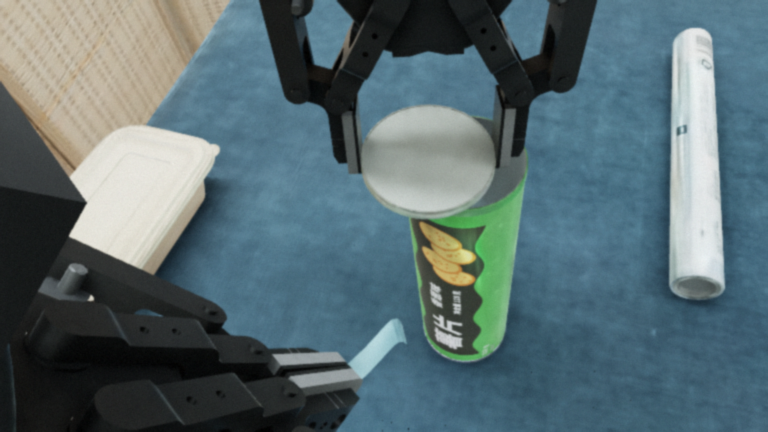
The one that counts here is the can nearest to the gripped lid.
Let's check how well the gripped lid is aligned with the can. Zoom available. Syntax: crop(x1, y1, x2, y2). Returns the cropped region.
crop(190, 10, 580, 400)
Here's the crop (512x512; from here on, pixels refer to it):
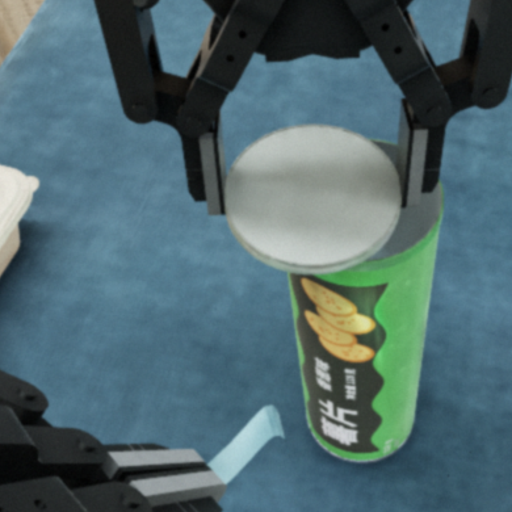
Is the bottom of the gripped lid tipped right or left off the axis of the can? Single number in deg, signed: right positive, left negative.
-3
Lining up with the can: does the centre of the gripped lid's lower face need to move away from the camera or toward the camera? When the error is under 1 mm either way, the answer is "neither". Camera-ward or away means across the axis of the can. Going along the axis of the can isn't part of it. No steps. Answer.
away
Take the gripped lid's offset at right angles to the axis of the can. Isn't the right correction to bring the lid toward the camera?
No
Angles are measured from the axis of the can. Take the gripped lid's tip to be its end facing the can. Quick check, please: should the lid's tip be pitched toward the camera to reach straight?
Yes
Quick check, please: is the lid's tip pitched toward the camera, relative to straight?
No
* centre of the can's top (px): (359, 196)
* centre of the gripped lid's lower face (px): (311, 200)
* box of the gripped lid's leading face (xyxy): [225, 134, 400, 274]
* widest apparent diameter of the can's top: 168 px
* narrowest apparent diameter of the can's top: 125 px
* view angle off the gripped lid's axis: 37°
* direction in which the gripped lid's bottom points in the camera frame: [0.06, 0.52, 0.85]
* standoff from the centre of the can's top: 5.9 mm
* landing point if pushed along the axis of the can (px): (312, 210)
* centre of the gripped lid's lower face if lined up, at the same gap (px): (359, 186)
